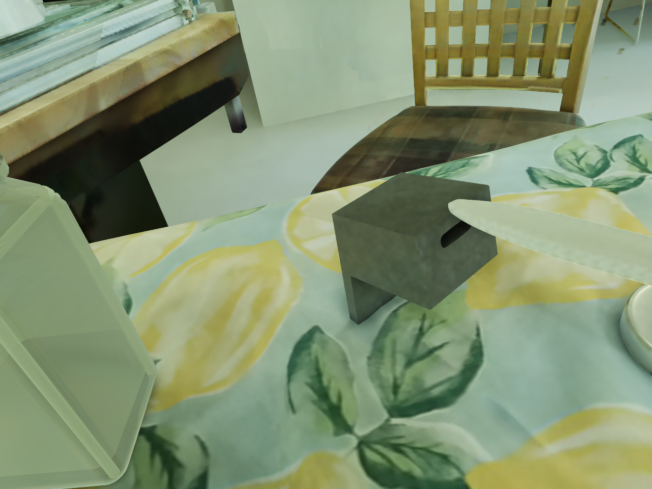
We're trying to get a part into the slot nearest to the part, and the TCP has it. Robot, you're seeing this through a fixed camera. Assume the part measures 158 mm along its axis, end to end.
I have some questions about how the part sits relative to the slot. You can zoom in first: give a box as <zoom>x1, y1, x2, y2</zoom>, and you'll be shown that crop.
<zoom>392, 30, 652, 290</zoom>
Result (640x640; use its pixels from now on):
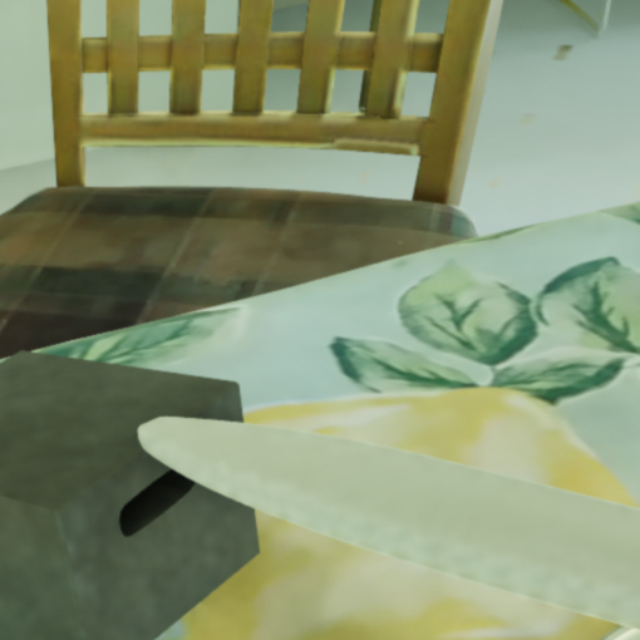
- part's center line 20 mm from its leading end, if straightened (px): [316, 463]
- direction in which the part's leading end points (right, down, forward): [-0.53, -0.28, 0.80]

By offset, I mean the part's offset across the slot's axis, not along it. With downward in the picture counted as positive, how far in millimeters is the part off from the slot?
-7 mm

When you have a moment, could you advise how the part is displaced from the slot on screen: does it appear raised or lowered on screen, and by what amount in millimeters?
Raised, 7 mm
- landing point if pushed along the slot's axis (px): [133, 427]

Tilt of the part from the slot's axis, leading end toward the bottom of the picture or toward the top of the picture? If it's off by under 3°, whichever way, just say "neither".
up

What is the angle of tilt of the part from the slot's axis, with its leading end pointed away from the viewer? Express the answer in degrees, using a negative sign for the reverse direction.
4

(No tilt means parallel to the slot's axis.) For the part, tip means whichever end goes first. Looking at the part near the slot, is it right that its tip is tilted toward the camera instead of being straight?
No
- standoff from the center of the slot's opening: 1 mm
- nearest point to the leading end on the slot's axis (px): [166, 499]
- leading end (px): [142, 429]
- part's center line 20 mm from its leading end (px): [303, 475]

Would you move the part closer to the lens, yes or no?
No

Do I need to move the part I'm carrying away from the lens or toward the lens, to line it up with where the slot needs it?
I need to move it away from the lens.
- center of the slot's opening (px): [158, 497]
